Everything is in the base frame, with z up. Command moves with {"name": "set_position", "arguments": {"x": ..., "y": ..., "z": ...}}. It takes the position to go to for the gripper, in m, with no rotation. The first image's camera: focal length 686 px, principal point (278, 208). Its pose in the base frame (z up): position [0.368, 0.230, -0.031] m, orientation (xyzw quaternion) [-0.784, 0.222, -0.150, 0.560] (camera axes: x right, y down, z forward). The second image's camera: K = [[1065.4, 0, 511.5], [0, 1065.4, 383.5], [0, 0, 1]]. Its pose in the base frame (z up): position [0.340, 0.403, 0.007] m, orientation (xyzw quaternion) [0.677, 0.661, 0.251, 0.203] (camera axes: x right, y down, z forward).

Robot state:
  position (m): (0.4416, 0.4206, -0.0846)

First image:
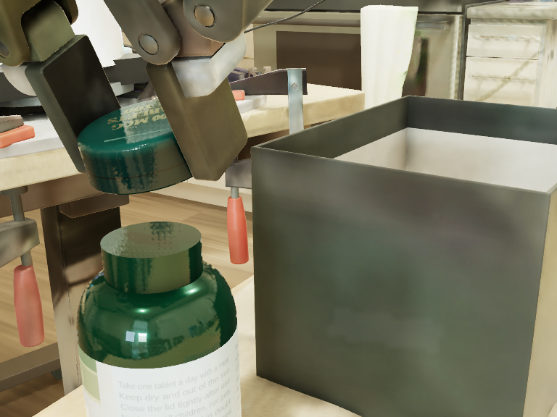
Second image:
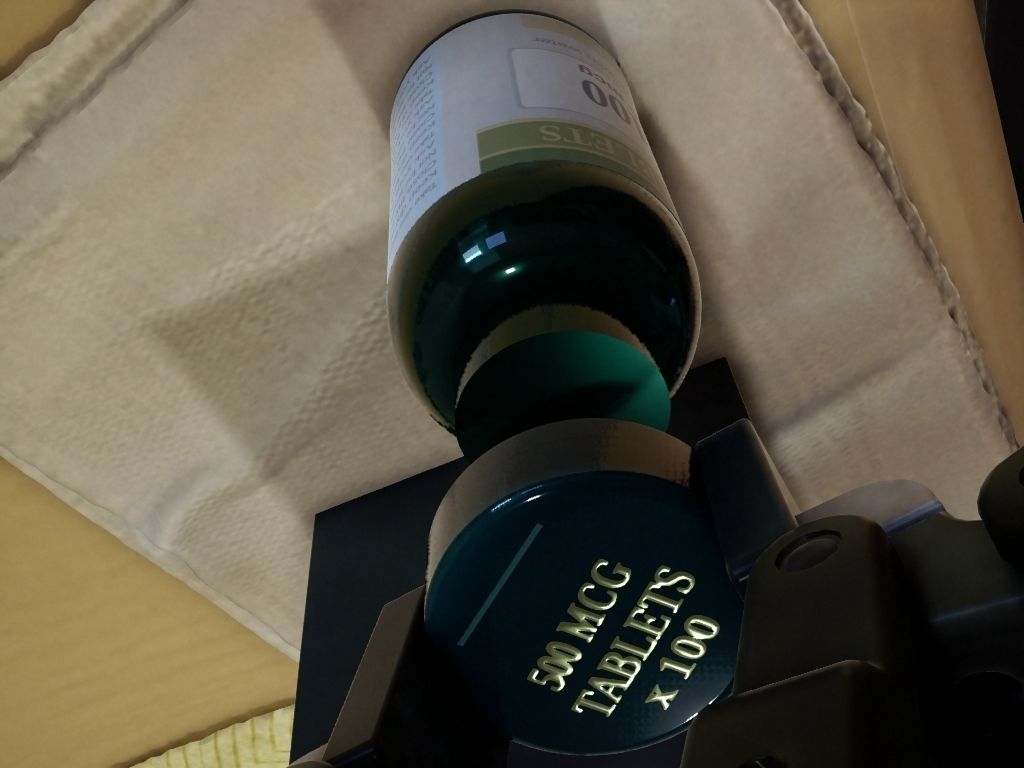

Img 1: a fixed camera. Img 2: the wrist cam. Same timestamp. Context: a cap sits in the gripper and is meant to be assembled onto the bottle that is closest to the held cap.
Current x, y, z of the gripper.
(0.4416, 0.4206, -0.0846)
